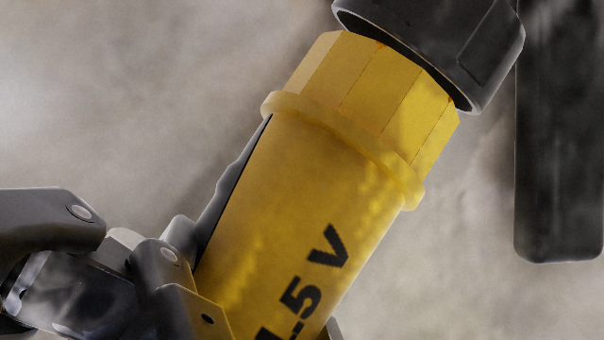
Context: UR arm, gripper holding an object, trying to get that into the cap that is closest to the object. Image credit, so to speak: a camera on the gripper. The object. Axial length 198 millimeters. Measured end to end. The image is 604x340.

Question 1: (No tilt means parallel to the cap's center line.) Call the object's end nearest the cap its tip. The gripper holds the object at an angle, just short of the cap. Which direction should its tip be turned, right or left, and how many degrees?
Right, 3 degrees
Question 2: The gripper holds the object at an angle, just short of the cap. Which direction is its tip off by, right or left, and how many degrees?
Left, 3 degrees
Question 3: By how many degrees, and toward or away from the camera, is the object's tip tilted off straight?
15 degrees, away from the camera.
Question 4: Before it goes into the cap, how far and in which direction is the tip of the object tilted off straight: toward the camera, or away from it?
15° away from the camera
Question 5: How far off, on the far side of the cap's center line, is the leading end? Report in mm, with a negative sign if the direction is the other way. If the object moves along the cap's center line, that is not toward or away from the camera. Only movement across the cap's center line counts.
-3.8
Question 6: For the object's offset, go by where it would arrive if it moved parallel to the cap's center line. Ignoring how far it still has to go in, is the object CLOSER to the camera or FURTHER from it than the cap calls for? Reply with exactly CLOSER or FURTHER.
CLOSER
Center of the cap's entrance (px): (403, 62)
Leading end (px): (386, 84)
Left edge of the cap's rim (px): (336, 12)
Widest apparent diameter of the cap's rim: 166 px
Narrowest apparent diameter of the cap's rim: 26 px
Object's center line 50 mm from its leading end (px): (287, 233)
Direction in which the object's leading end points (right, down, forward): [0.55, -0.82, 0.19]
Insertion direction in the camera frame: [0.59, -0.80, -0.07]
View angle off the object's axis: 69°
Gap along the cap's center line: 8.2 mm
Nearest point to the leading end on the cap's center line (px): (386, 85)
